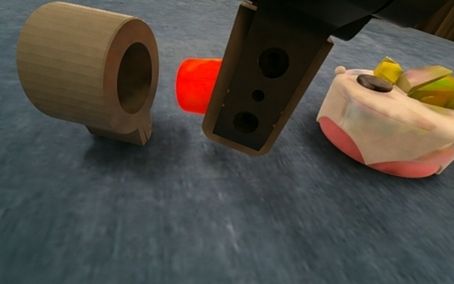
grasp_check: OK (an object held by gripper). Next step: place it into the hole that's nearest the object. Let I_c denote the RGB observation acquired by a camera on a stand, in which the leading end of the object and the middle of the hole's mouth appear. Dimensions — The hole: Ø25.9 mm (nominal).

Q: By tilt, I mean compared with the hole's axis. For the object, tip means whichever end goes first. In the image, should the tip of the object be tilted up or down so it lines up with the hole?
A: up
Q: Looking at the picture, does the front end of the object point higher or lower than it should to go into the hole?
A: lower
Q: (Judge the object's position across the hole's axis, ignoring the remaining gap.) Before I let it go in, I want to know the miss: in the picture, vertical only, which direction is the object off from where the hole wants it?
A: Up
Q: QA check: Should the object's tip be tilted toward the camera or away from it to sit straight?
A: The tip should be tilted 4° toward the camera.
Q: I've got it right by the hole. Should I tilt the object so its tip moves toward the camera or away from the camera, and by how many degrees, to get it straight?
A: Tip toward the camera, 4°
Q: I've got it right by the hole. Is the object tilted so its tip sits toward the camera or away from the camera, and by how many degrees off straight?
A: Tip away from the camera, 4°
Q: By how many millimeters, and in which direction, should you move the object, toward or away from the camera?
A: 2.7 mm toward the camera
